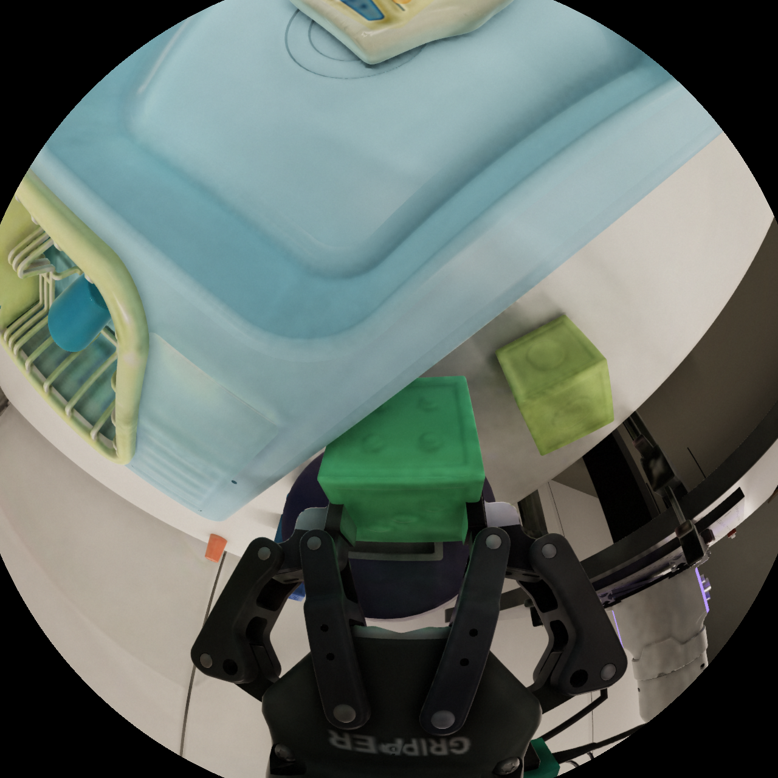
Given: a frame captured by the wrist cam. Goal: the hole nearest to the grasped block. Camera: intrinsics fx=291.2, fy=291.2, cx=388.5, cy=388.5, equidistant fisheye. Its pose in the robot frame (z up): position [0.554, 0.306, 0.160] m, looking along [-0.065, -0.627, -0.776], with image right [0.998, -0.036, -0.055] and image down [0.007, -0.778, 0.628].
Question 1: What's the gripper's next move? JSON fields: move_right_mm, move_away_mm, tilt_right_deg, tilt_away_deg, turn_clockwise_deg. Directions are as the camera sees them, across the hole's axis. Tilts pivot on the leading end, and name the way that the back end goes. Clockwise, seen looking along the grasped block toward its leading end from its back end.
{"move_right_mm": -15.3, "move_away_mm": 6.6, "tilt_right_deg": 1, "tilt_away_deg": -1, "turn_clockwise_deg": 0}

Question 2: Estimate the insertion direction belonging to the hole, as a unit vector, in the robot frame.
[0.06, -1.00, 0.00]

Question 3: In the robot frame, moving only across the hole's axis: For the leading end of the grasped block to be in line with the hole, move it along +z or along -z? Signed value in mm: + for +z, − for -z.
-4

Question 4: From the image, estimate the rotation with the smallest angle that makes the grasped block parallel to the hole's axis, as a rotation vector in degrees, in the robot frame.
[1, 0, -1]

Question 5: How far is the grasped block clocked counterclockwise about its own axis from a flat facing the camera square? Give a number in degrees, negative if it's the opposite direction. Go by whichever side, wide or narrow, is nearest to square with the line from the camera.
-6
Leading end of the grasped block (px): (412, 494)
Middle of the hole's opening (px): (385, 508)
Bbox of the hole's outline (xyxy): [331, 469, 435, 553]
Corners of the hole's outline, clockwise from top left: (346, 469), (433, 469), (435, 553), (331, 549)
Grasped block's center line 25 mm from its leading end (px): (409, 466)
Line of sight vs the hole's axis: 28°
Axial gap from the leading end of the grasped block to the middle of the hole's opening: 23 mm
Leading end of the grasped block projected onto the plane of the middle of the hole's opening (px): (413, 514)
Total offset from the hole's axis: 17 mm
